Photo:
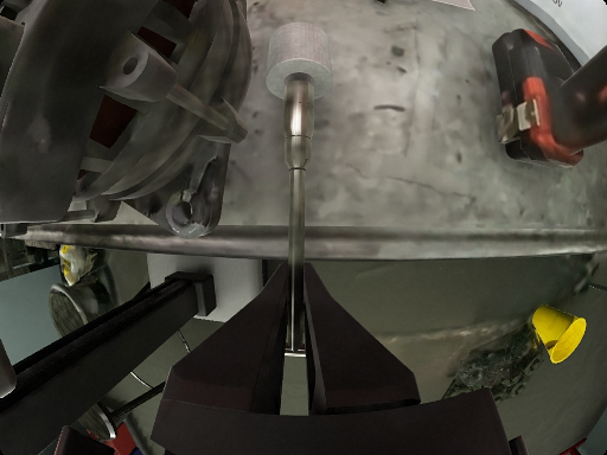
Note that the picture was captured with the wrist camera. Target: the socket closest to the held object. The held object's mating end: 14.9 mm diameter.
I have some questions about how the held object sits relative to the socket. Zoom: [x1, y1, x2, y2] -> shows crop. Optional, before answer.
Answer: [240, 50, 370, 180]
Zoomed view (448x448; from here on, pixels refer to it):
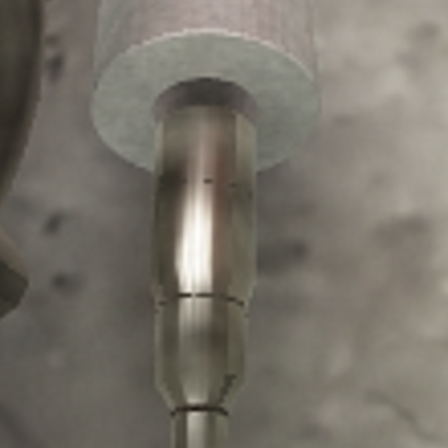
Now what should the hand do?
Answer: Swing the held object's tail end 8.4 degrees toward the viewer, pivoting on its leading end. Shift the held object 2 mm toward the viewer. Then push it straight in.
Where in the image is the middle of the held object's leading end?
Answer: (205, 129)
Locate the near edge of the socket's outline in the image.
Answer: (205, 77)
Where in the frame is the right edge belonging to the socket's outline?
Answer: (259, 113)
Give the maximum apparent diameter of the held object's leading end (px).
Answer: 99
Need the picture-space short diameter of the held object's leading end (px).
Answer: 51
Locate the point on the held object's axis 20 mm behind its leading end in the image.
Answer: (203, 244)
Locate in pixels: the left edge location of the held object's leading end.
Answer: (156, 128)
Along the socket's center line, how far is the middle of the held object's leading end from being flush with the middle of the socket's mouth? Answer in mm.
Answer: 2 mm
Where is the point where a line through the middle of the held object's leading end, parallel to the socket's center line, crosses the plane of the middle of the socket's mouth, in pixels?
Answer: (205, 121)
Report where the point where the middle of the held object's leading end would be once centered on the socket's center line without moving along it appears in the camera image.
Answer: (205, 120)
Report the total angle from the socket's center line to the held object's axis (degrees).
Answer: 8.4
